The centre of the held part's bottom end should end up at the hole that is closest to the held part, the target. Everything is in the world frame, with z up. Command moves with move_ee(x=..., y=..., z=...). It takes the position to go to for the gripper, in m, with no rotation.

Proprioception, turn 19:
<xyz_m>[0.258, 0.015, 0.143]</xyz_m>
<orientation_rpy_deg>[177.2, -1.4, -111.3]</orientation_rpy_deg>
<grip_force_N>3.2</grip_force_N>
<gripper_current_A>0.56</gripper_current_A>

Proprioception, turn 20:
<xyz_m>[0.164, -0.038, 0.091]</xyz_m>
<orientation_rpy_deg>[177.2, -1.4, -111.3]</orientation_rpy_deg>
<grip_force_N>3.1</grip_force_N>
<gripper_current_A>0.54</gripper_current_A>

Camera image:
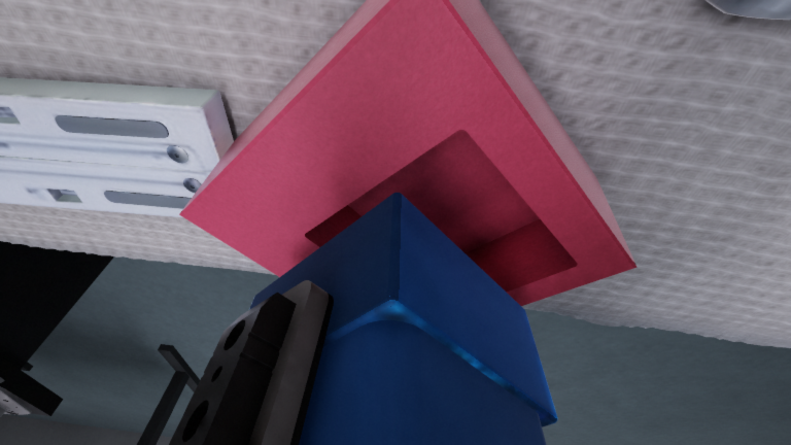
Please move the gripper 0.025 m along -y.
move_ee(x=0.164, y=-0.063, z=0.091)

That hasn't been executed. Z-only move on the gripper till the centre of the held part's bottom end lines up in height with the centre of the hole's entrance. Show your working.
Now at [0.164, -0.038, 0.091]
Move by [0.000, 0.000, -0.018]
x: 0.164 + 0.000 = 0.164
y: -0.038 + 0.000 = -0.038
z: 0.091 - 0.018 = 0.073
So: move_ee(x=0.164, y=-0.038, z=0.073)
